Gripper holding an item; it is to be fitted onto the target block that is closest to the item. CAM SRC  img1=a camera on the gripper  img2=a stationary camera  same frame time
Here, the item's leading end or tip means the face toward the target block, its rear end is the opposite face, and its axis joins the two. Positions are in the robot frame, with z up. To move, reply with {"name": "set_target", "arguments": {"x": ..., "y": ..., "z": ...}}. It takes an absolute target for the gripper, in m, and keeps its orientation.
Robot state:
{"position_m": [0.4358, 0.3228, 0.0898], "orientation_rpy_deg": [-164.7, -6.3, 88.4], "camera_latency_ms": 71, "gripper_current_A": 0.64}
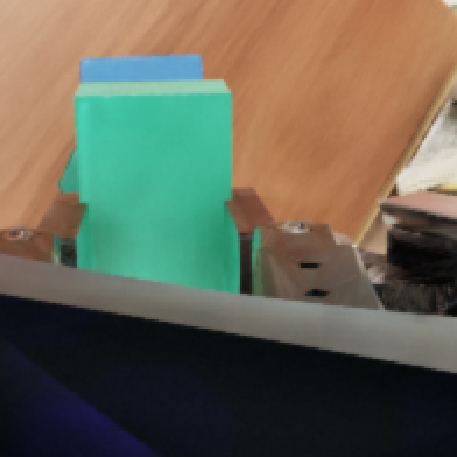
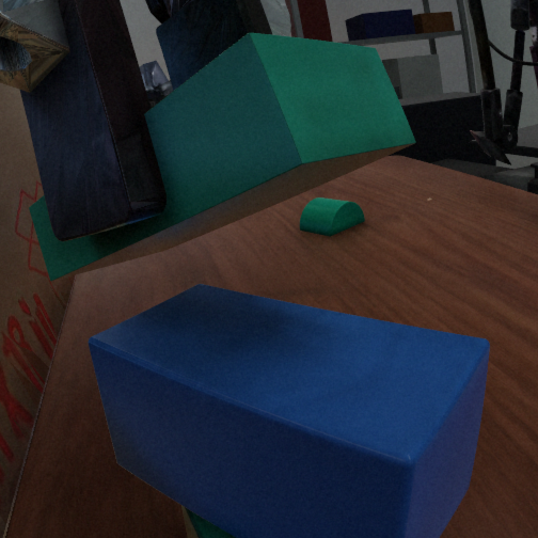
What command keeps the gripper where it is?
{"name": "set_target", "arguments": {"x": 0.4358, "y": 0.3228, "z": 0.0898}}
